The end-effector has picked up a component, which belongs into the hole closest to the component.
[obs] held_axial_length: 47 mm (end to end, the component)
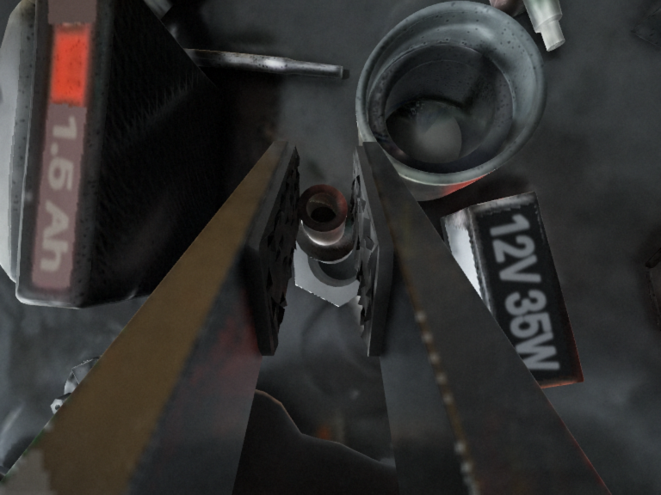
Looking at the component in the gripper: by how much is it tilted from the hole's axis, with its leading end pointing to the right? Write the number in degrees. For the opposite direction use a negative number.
-3

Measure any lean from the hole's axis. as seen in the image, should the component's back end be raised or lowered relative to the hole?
it should be lowered.

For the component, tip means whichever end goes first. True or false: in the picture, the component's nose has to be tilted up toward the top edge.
True

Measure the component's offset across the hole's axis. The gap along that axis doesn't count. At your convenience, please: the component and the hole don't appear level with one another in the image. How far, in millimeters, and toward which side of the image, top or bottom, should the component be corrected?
Toward the bottom, 7.3 mm

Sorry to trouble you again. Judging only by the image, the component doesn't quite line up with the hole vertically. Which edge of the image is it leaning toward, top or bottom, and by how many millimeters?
Top, 7.3 mm

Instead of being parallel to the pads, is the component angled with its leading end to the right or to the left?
right

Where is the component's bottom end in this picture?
(330, 239)

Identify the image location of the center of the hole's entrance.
(336, 257)

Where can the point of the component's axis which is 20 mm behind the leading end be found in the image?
(327, 229)

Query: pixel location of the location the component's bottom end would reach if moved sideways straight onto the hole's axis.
(335, 257)

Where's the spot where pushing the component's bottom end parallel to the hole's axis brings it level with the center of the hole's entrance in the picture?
(331, 239)

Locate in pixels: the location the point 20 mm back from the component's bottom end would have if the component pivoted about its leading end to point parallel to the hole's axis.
(325, 237)
